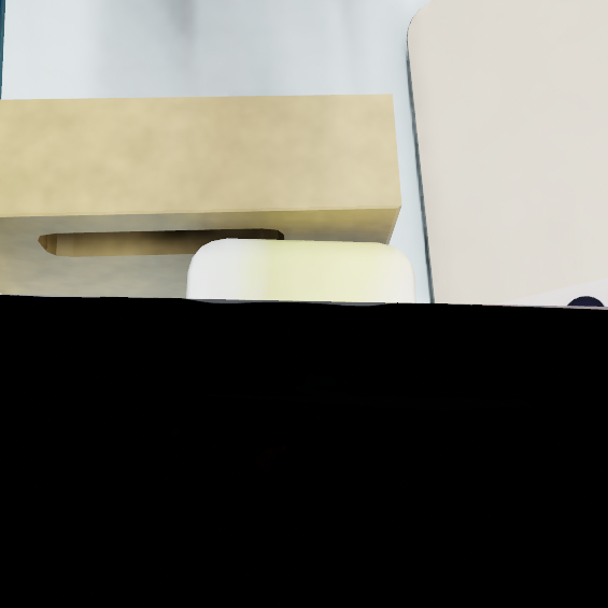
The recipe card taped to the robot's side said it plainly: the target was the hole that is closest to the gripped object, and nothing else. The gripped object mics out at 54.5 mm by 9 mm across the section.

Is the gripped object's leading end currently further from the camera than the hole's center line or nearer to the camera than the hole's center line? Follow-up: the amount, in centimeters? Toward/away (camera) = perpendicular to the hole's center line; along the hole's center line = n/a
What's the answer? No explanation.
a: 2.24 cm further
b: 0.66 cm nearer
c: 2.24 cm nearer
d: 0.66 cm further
b
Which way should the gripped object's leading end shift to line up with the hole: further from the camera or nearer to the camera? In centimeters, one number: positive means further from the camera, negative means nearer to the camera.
0.66
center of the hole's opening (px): (164,243)
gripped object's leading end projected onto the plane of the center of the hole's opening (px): (302,232)
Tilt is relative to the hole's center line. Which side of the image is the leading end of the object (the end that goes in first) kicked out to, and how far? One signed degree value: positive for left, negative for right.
-3°
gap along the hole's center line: 0.29 cm
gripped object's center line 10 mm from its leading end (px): (302,281)
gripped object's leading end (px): (302,243)
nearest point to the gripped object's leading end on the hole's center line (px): (164,254)
